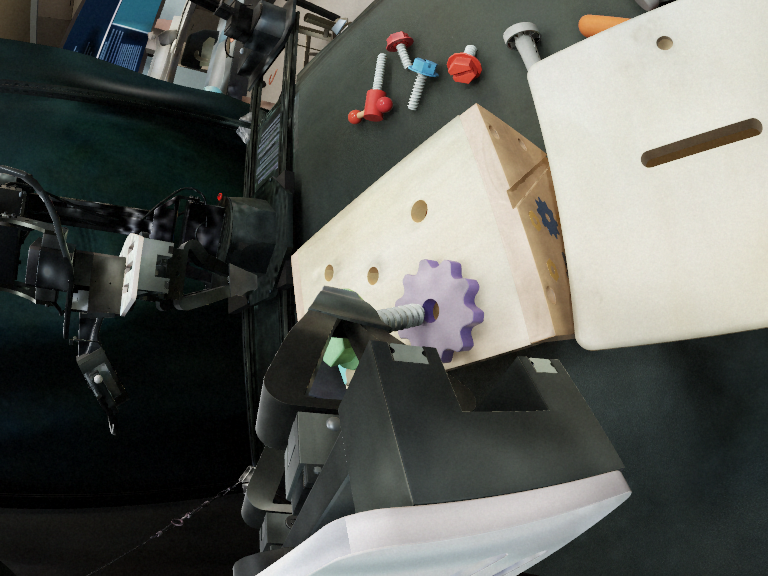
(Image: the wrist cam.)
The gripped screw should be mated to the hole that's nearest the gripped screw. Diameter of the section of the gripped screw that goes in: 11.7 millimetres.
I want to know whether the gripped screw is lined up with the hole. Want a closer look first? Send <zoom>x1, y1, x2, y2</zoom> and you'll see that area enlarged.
<zoom>360, 280, 460, 380</zoom>
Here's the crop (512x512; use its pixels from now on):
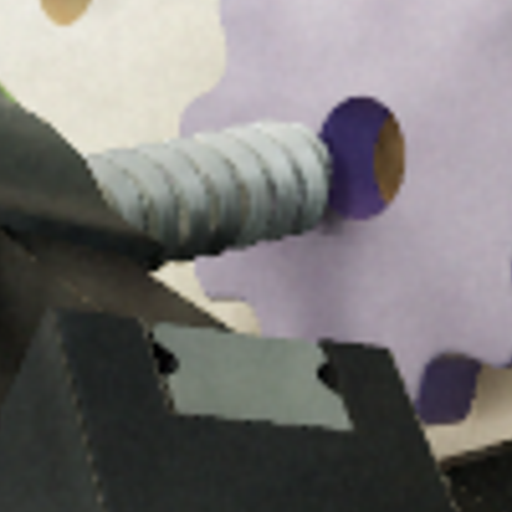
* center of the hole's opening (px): (358, 158)
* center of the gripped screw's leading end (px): (296, 176)
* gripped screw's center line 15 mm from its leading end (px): (190, 199)
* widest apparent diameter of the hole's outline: 124 px
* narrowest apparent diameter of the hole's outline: 90 px
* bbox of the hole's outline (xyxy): [314, 96, 404, 220]
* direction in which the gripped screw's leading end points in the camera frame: [0.72, -0.09, 0.69]
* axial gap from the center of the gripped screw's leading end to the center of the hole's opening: 1.3 mm
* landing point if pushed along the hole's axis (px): (305, 176)
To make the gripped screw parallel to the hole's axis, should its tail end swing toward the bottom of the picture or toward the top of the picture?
up
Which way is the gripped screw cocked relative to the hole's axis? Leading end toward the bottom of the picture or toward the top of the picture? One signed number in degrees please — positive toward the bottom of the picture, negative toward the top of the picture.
-9
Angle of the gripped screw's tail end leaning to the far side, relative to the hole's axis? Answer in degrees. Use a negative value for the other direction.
-3
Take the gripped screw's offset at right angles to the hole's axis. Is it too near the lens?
No
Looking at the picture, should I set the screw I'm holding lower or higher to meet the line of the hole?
higher
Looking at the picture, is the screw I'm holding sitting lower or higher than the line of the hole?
lower
